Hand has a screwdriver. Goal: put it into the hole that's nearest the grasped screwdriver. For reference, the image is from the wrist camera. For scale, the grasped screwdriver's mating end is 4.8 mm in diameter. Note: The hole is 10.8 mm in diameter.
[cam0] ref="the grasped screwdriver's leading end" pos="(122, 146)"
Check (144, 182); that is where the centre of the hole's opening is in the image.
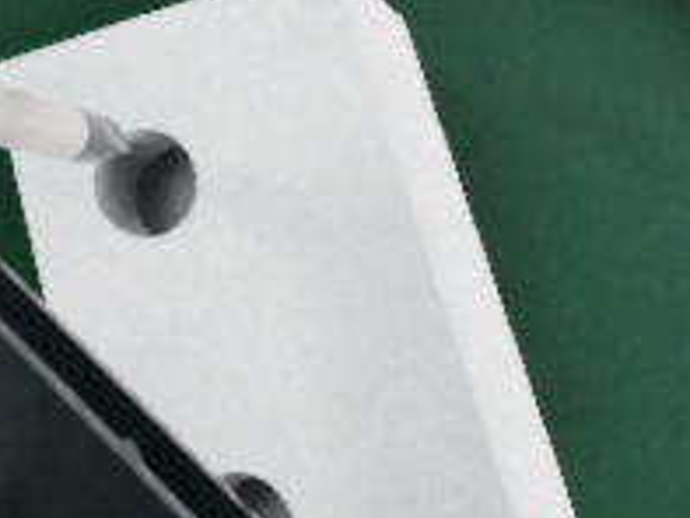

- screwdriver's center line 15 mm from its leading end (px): (57, 129)
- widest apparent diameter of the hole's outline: 109 px
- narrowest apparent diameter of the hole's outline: 102 px
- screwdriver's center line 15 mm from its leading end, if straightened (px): (64, 123)
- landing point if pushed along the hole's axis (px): (177, 169)

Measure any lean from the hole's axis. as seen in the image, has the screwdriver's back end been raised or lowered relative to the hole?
it's been lowered.

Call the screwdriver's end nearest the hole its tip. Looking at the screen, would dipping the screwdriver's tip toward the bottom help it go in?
Yes

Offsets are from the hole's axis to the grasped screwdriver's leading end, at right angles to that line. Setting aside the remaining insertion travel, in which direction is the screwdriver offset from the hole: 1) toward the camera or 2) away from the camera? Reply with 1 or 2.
1
